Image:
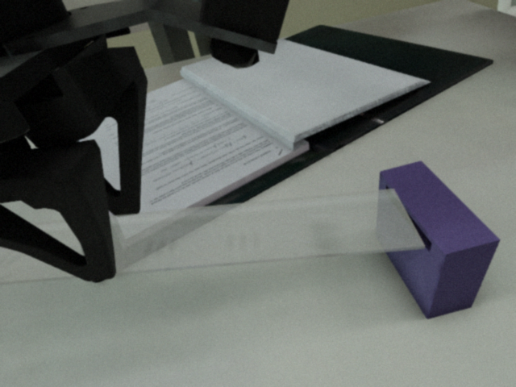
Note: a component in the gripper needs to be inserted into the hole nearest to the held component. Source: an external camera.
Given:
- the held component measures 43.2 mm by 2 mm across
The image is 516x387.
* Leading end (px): [407, 215]
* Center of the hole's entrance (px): [406, 215]
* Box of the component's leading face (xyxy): [393, 188, 425, 248]
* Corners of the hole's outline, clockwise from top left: [386, 185], [431, 243], [429, 252], [385, 193]
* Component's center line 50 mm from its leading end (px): [309, 224]
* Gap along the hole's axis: 6.2 mm
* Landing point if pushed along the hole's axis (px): [419, 212]
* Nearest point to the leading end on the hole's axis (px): [395, 218]
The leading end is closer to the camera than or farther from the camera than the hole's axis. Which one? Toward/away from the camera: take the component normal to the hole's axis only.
Closer
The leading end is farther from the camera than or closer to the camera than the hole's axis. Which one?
Closer
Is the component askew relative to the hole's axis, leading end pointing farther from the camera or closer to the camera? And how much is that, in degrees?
Closer, 2.8°
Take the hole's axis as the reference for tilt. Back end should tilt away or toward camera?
toward
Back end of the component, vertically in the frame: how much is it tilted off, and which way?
9.6°, up
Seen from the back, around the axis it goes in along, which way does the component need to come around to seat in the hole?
Clockwise
